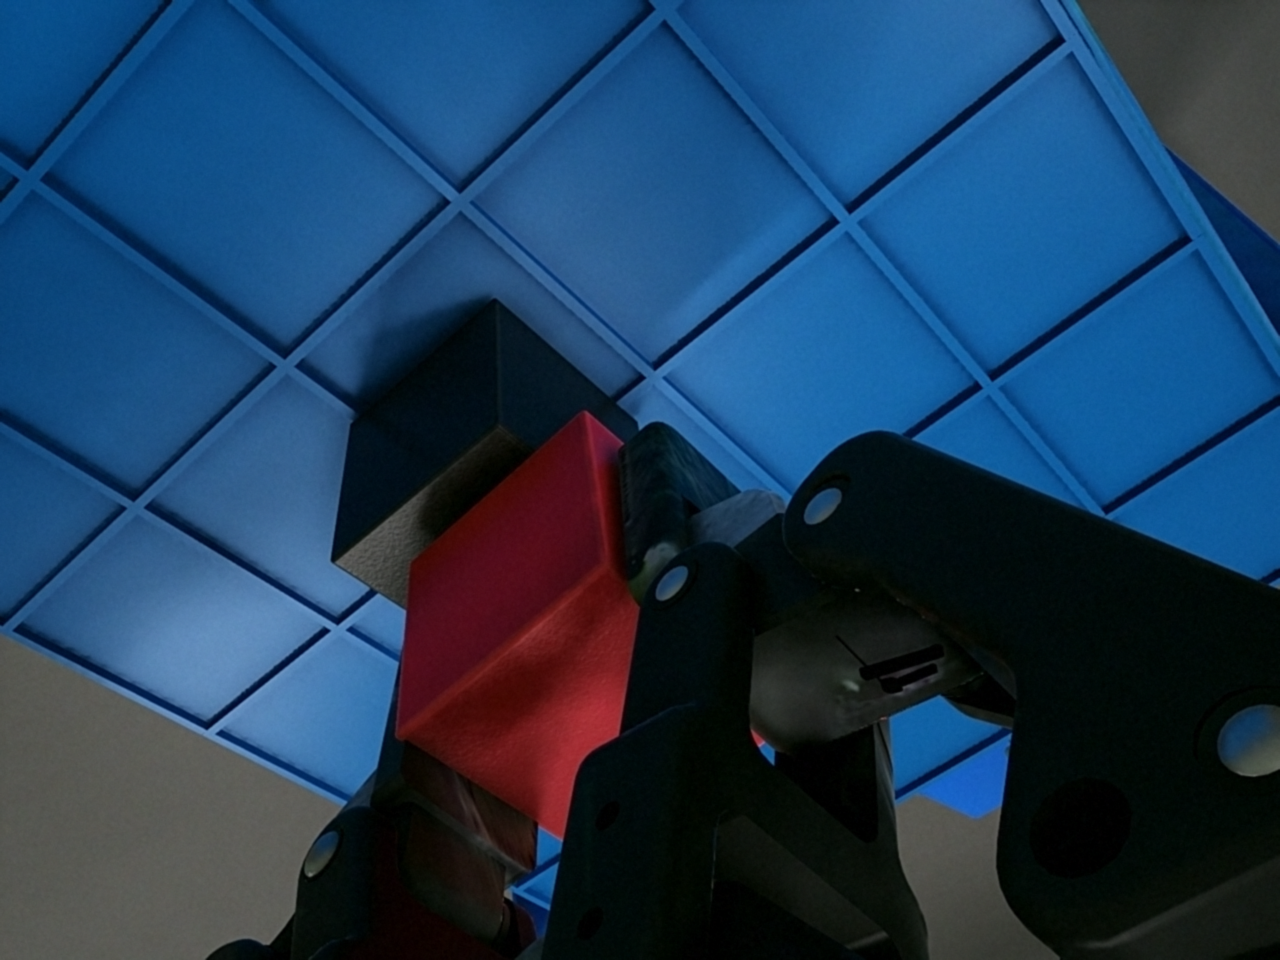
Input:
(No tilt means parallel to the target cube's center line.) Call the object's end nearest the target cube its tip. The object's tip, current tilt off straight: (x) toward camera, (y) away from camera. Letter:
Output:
y
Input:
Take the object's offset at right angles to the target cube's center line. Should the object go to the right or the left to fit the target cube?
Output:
It should go to the left.
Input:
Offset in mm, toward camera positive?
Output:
2.8 mm
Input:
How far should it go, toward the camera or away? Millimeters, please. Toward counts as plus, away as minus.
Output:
-2.8 mm
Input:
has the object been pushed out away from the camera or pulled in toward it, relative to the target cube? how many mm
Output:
pulled in toward the camera, 2.8 mm
